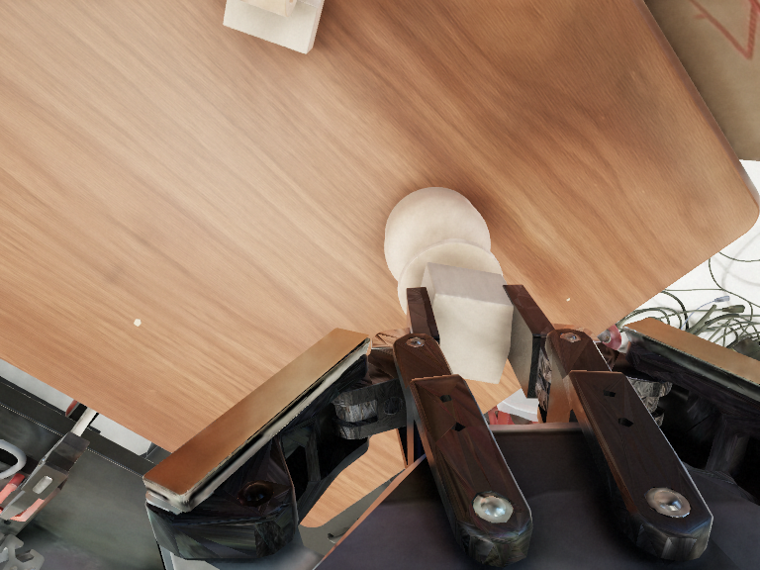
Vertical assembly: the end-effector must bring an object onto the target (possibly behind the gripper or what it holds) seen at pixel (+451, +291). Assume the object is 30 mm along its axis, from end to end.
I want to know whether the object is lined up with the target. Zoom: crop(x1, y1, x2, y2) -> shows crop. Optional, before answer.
crop(370, 200, 590, 420)
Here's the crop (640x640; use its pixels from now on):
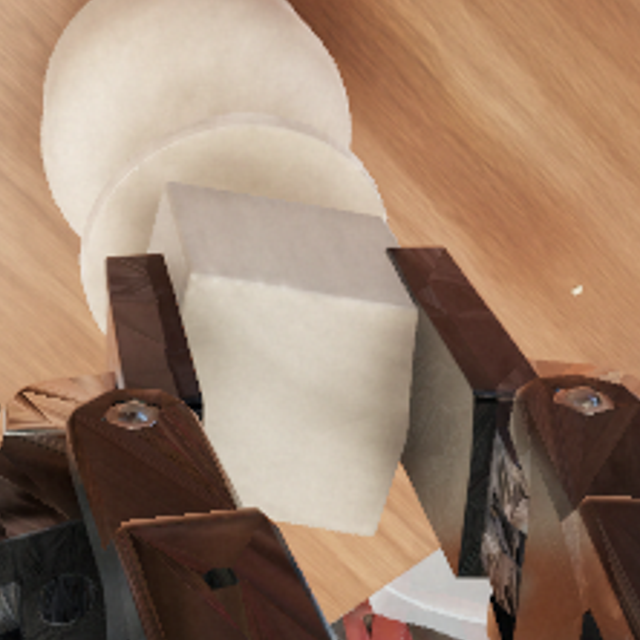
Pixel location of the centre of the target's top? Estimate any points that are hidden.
[237, 265]
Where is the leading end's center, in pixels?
[247, 298]
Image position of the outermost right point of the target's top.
[388, 217]
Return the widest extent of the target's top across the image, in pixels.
312 px
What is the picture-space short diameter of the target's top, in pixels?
261 px
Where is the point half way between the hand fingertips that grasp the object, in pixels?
[267, 325]
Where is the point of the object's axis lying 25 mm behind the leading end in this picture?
[277, 389]
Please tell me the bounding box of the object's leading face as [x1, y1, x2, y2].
[117, 175, 384, 413]
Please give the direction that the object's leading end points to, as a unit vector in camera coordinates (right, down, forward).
[0.01, -0.37, 0.93]
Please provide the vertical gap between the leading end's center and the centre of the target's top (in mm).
5 mm
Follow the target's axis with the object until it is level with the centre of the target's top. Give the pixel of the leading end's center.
[240, 278]
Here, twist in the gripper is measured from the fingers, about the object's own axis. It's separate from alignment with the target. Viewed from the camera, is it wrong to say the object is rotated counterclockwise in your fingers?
Yes
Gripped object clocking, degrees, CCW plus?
-12.6°
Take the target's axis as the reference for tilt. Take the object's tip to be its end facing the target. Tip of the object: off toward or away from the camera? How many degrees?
Away, 8.0°
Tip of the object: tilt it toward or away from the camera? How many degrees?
Toward, 8.0°
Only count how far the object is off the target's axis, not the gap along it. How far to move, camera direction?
2 mm toward the camera.
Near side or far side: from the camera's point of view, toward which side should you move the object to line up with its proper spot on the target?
Near side
